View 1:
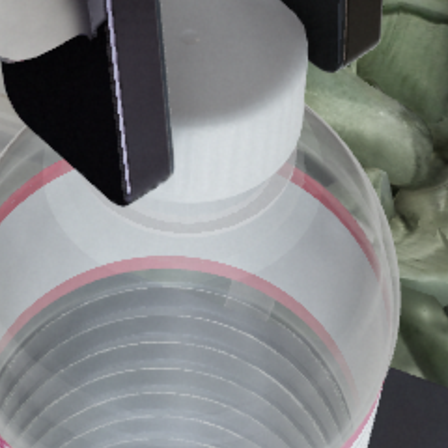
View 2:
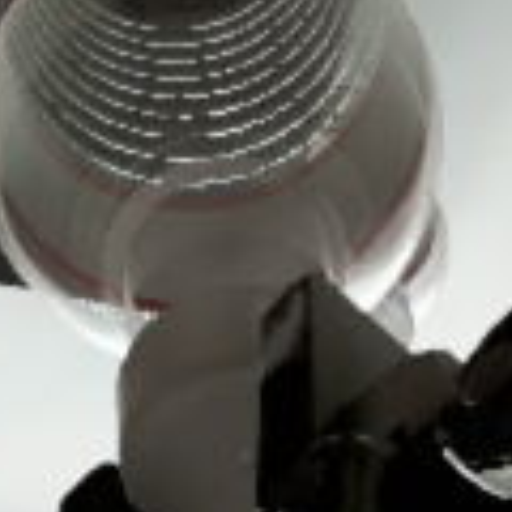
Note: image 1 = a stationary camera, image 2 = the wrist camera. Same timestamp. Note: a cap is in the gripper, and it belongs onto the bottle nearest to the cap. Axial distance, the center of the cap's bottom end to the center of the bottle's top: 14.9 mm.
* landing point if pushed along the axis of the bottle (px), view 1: [183, 182]
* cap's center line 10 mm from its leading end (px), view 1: [189, 52]
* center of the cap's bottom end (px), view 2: [240, 393]
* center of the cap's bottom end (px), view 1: [186, 108]
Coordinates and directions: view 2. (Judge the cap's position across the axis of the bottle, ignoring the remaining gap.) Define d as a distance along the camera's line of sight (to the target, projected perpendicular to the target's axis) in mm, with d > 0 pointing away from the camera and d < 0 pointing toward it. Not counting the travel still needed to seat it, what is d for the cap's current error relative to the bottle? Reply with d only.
7.1
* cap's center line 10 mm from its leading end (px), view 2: [246, 447]
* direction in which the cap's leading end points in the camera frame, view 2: [-0.05, -0.50, 0.87]
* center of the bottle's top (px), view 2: [226, 271]
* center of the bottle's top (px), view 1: [185, 137]
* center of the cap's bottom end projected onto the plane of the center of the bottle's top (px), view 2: [231, 323]
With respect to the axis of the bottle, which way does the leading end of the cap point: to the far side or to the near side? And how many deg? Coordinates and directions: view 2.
far side, 1°
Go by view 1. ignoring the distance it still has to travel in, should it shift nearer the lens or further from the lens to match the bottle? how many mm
further from the lens, 7.1 mm
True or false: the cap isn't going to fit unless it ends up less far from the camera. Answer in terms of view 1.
False
